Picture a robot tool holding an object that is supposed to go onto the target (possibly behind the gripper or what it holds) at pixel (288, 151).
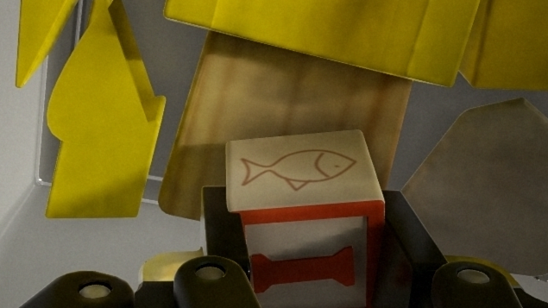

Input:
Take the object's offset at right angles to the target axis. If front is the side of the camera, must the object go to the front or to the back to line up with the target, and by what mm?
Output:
To the front, 4.1 mm.
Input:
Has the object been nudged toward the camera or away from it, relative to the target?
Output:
Away from it
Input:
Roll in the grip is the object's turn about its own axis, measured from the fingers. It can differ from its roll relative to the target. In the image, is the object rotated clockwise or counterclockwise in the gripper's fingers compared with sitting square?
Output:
counterclockwise
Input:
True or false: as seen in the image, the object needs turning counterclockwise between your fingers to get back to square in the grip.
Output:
False
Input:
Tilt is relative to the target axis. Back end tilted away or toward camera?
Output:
away
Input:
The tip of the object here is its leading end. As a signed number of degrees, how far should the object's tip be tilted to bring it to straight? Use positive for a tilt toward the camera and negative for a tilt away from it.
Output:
-5°
